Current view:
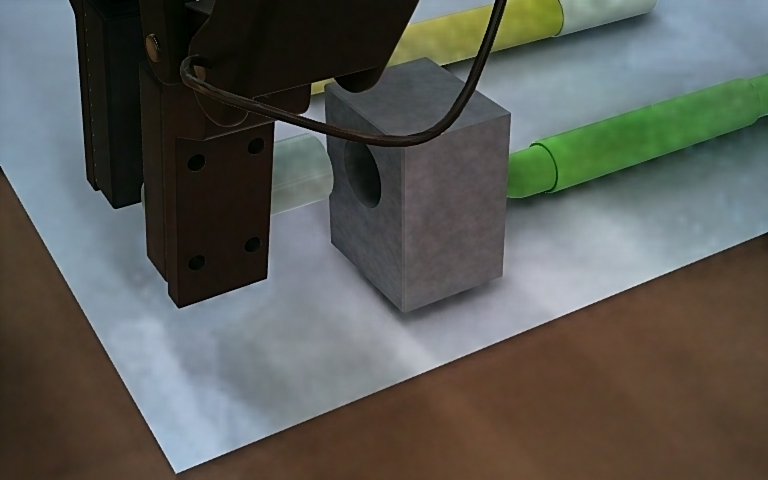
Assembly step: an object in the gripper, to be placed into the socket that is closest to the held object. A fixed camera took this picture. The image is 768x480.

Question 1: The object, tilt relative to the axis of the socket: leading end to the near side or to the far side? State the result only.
far side
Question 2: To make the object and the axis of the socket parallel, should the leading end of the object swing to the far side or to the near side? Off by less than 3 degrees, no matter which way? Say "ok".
near side
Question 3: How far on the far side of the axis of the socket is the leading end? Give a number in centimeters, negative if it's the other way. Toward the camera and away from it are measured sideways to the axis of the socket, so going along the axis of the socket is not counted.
0.01
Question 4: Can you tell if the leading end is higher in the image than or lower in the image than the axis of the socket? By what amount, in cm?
0.45 cm higher
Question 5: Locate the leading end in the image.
(316,165)
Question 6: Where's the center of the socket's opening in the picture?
(362,172)
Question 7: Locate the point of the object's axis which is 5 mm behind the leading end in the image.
(296,171)
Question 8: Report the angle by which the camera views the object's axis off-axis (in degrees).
63
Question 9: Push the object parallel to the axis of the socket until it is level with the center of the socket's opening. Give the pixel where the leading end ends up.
(356,153)
